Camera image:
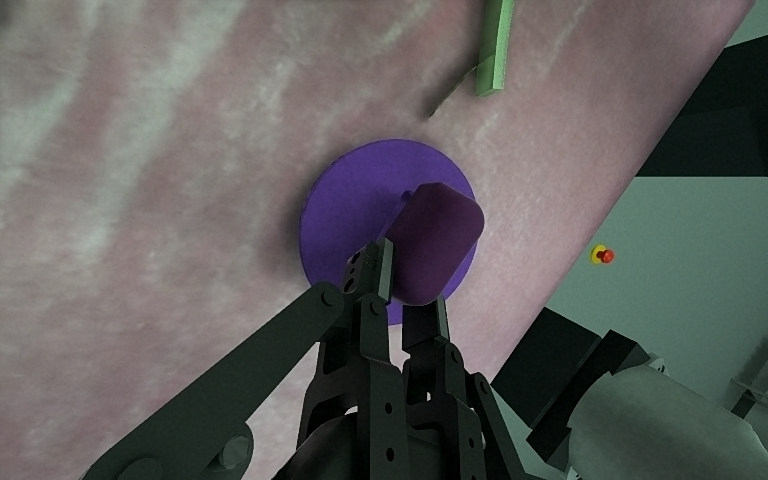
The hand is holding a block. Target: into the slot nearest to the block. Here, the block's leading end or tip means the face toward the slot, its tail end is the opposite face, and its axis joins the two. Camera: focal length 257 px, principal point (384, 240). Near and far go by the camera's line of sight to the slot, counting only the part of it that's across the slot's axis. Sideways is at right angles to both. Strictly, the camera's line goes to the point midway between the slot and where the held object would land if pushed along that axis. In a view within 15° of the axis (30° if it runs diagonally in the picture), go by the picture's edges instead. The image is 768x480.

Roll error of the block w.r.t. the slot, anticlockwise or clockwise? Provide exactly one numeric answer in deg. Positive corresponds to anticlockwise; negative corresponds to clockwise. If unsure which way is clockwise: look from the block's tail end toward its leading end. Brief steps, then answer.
Across its leading end, its midline runs from (375, 284) to (438, 194)
Matched to the slot, that would run from (381, 288) to (433, 190)
So it's rolled about 8° clockwise
=> -8

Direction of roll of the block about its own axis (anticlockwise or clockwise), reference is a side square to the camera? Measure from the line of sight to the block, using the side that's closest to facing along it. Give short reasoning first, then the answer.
Across its leading end, its midline runs from (375, 284) to (438, 194)
Square to the camera, that would run from (389, 290) to (426, 186)
So it's rolled about 17° clockwise
=> clockwise

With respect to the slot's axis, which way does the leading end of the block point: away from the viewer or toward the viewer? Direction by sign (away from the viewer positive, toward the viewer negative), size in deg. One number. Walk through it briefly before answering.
Leading end at (407, 239)
30 mm back along its center line: (435, 249)
If it were straight, that would be at (432, 253)
The difference has a component of 0.7 px away from the viewer
At about 1.82 px/mm, that's 0.7 / 1.82 = 0.4 mm
Its tail end leans asin(0.4 / 30) = 1° that way, so its leading end points toward the viewer
=> -1

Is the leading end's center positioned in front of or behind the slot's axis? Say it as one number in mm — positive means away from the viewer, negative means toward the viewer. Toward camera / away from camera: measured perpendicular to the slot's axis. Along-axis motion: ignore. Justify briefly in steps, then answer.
Leading end at (407, 239), slot at (398, 240)
Gap along the axis ≈ 25.3 mm
Pushed straight in, it lands at (393, 230)
Its miss has a component of 9.9 px toward the viewer
Scale that way ≈ 1.36 px/mm
Offset = 9.9 / 1.36 = 7.3 mm
=> -7.3

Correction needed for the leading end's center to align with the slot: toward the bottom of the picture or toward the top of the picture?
down

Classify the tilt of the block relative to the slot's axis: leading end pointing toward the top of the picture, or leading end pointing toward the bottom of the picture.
down

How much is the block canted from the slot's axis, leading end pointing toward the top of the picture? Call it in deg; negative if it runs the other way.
-5

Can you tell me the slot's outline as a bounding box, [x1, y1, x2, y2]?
[357, 187, 438, 289]

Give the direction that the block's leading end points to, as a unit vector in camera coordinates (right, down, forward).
[-0.36, -0.16, 0.92]
